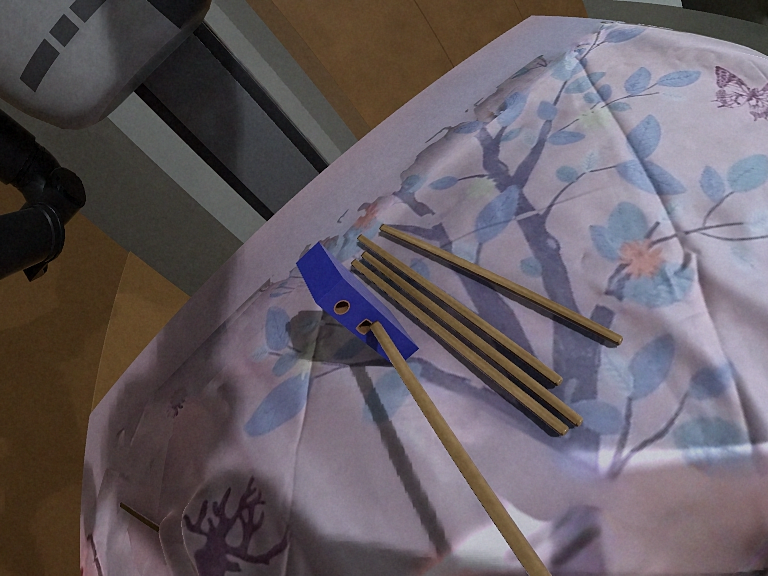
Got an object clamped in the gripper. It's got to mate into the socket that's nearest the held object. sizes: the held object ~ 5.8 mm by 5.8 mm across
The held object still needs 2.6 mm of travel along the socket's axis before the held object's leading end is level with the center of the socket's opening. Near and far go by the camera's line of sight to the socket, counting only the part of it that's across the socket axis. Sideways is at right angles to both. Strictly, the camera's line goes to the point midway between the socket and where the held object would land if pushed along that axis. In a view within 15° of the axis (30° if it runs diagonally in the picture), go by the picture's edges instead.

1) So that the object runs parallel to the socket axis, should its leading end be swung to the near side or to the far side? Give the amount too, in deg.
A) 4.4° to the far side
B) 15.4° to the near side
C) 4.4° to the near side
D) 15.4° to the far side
C

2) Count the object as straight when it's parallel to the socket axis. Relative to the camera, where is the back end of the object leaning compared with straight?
Toward the camera

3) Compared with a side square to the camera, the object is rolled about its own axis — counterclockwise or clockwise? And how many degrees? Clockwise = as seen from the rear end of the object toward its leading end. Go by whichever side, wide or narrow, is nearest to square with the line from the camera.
Can't tell exactly from this view: probably between 20.0° clockwise and 10.0° counterclockwise. A closer look or another angle would help.

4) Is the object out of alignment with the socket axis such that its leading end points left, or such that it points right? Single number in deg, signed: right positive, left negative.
1.4

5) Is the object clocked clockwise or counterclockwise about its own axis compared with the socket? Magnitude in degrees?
Unclear from this view: probably between 16.0° clockwise and 14.0° counterclockwise. I'd look again from closer, or from another side.

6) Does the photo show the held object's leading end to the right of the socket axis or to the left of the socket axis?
Right
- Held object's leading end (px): (374, 325)
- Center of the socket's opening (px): (365, 326)
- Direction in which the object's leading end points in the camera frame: [-0.36, -0.47, 0.81]
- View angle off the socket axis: 43.7°
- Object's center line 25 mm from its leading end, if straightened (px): (395, 354)
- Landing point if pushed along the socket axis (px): (373, 322)
